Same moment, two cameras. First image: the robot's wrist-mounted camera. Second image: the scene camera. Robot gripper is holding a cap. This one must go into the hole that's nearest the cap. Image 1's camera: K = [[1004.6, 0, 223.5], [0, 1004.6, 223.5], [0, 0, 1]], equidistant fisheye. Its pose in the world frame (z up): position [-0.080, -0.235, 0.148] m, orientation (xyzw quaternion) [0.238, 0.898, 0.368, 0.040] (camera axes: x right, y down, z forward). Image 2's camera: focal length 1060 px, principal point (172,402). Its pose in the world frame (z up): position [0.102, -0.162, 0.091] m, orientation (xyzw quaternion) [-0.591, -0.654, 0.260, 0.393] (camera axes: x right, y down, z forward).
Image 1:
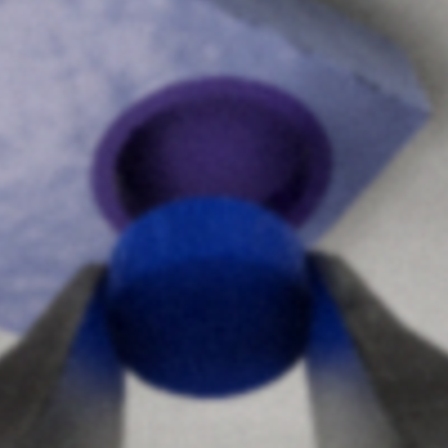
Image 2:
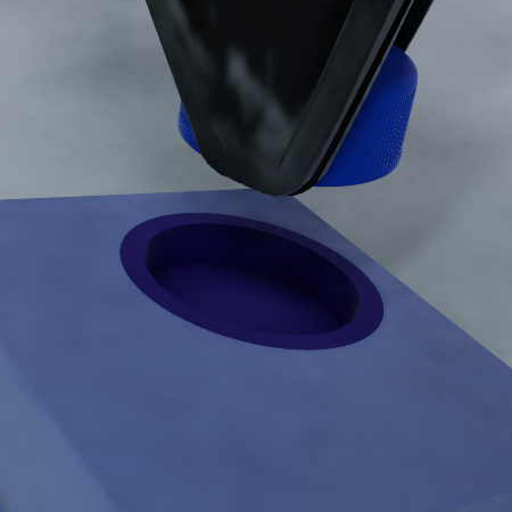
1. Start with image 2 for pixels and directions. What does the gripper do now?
Swing the cap's tail end 5° right and 3° away from the camera, pivoting on its leading end. Move the cap 2.7 mm away from the camera. Then guide it straight in.
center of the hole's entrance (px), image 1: (212,176)
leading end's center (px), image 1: (208,276)
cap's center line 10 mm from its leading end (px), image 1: (210,322)
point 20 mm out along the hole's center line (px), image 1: (225,261)
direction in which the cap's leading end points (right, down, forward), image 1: [-0.03, -0.63, 0.77]
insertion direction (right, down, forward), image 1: [-0.10, -0.68, 0.73]
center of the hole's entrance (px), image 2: (252,275)
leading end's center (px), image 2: (288,137)
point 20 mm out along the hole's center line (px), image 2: (288,150)
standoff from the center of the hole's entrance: 22.6 mm
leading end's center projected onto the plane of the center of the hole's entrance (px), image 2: (247,281)
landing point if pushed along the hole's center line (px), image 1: (196,179)
